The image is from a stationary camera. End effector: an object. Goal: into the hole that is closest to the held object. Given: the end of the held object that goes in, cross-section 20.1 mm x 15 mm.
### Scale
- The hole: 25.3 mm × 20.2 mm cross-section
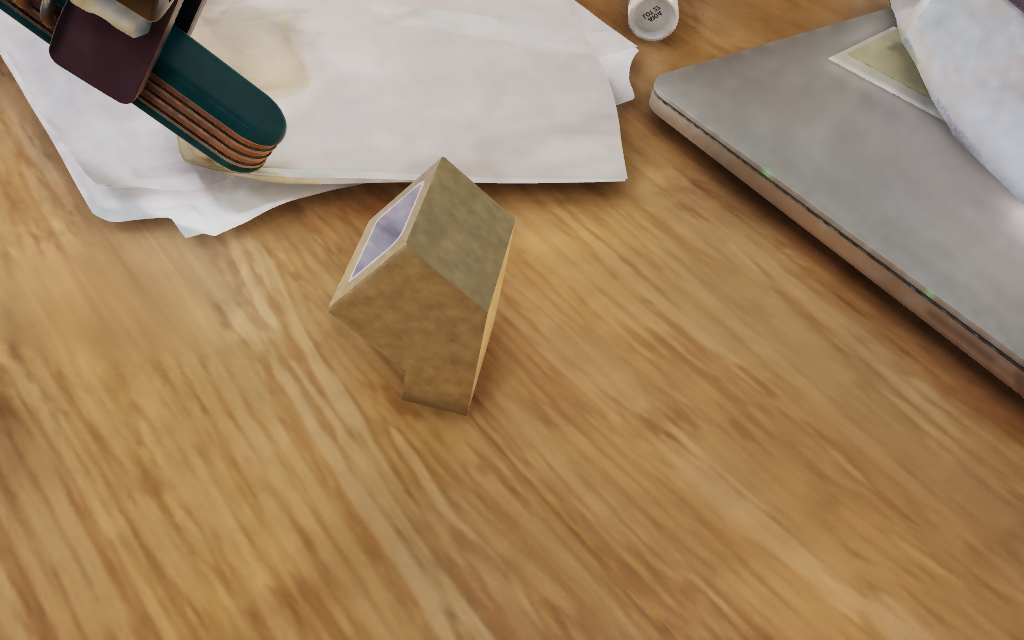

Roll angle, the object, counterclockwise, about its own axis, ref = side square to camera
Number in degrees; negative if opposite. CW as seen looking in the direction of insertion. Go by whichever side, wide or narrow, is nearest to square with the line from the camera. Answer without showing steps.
-35
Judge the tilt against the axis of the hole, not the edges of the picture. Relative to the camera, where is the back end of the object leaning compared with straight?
Away from the camera
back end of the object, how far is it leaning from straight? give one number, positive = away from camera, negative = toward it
+3°
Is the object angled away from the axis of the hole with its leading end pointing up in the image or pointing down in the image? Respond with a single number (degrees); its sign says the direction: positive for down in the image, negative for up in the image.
-3
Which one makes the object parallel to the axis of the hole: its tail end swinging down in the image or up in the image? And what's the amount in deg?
up, 3 degrees
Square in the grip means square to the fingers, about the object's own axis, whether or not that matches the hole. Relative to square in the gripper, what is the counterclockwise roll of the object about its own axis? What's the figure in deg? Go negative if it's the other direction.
5
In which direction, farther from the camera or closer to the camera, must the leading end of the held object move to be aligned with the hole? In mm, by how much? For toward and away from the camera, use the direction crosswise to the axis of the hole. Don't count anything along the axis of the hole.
closer, 21.3 mm
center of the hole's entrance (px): (387, 229)
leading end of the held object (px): (274, 150)
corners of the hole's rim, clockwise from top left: (377, 220), (424, 180), (398, 239), (350, 279)
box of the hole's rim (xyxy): [350, 180, 424, 279]
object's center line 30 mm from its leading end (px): (175, 79)
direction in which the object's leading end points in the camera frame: [0.77, 0.56, 0.32]
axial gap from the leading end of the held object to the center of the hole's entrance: 31.9 mm
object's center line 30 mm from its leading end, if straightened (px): (179, 73)
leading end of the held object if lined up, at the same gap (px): (287, 147)
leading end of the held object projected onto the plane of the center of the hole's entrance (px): (367, 226)
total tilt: 4 degrees
